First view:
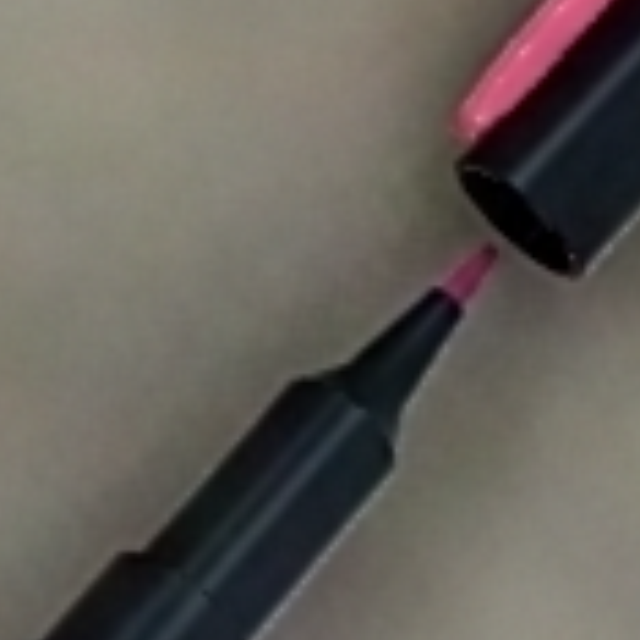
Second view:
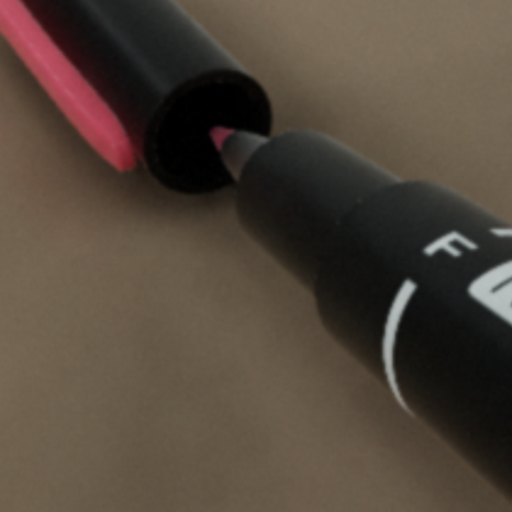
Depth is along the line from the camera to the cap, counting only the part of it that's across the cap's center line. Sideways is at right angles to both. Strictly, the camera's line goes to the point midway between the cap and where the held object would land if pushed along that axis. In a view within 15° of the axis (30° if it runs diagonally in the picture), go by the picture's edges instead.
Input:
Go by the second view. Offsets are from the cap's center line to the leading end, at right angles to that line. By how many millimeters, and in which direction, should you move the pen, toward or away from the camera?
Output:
1.9 mm away from the camera
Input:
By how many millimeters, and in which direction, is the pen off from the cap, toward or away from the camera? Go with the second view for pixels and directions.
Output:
1.9 mm toward the camera
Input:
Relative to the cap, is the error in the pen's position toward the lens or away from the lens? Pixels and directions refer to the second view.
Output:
Toward the lens
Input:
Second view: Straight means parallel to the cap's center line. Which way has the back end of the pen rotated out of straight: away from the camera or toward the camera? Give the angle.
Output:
Toward the camera, 14°
